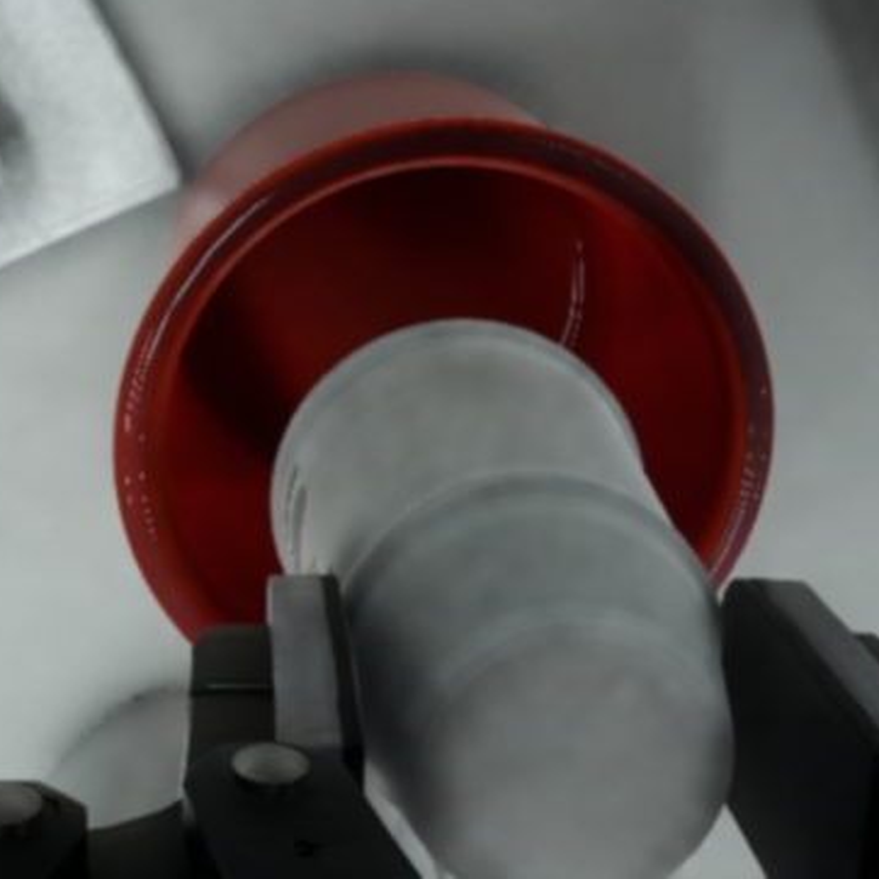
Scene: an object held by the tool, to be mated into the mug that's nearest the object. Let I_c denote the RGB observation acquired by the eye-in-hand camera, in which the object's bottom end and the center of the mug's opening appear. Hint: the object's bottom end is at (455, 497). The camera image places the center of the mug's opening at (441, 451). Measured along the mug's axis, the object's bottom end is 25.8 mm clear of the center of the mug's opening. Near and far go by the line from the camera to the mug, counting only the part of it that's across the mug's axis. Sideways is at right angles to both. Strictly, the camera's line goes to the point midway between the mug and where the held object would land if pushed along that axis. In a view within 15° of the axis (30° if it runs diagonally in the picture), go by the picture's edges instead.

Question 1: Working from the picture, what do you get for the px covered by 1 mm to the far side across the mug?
6.7
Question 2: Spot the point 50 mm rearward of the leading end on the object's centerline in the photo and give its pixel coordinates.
(528, 670)
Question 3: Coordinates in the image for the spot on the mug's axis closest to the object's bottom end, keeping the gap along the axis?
(473, 528)
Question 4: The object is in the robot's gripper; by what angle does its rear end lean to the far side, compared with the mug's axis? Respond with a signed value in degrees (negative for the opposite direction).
-4
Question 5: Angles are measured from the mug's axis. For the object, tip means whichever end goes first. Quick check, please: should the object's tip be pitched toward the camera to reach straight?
Yes
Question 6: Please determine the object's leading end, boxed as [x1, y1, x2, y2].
[271, 318, 639, 667]
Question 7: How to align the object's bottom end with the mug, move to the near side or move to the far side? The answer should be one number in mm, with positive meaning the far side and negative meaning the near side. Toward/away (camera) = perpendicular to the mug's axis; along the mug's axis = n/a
4.8
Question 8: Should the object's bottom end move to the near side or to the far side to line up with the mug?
Far side
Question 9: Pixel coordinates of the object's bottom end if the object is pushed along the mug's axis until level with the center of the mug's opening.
(425, 423)
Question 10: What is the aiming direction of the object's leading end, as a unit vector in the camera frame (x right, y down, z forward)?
[-0.02, -0.25, 0.97]
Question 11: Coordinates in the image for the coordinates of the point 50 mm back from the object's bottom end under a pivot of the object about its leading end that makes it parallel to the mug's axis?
(537, 705)
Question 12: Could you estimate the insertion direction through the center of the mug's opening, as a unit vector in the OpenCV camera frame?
[-0.04, -0.32, 0.95]
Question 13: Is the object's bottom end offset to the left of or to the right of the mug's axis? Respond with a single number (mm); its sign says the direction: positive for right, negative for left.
-0.6
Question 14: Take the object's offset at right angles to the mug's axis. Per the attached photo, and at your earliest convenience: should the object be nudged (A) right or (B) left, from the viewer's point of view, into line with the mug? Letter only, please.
A
